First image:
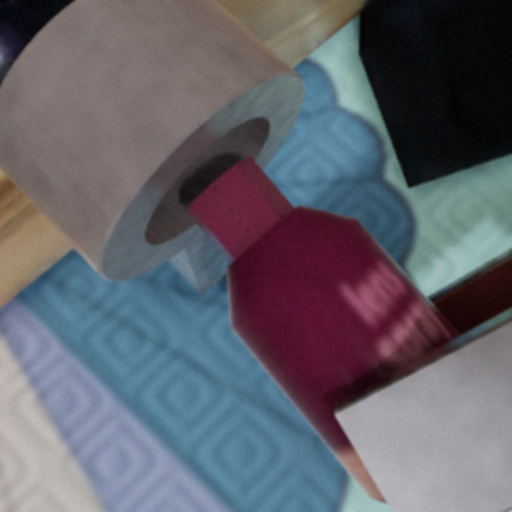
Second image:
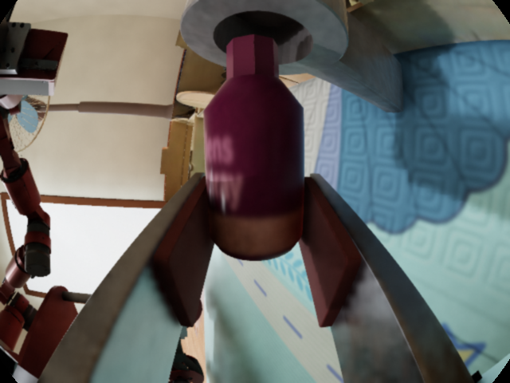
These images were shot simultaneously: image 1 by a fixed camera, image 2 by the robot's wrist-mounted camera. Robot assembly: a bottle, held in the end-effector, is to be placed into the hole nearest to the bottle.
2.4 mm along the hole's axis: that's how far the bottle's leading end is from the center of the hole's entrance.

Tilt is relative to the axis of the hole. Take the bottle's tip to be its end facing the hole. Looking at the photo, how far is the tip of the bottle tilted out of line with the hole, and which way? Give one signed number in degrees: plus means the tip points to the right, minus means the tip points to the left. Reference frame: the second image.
-8°
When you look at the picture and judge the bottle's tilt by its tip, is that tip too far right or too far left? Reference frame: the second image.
The tip is too far left.
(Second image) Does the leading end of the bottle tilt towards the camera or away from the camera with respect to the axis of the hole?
towards
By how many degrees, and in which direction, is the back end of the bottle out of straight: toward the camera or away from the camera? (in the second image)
7°, away from the camera
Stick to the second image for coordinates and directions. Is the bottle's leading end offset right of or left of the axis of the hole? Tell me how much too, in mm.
3.2 mm left
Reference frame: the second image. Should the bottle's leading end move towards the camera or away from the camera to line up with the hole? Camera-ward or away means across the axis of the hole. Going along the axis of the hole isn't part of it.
away
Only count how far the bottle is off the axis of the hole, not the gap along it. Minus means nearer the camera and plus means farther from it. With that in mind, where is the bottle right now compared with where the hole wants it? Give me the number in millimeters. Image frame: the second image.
-1.4 mm
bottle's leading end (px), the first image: [218, 184]
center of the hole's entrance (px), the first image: [210, 182]
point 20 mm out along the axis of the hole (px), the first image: [283, 253]
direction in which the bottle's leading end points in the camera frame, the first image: [-0.65, -0.76, 0.07]
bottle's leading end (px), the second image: [252, 45]
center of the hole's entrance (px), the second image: [262, 42]
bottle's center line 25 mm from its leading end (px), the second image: [254, 120]
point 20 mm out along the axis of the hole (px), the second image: [256, 97]
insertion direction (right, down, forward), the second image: [0.11, -0.99, -0.13]
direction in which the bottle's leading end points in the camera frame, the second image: [-0.02, -0.97, -0.25]
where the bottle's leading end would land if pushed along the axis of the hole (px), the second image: [253, 39]
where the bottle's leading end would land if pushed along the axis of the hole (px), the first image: [209, 175]
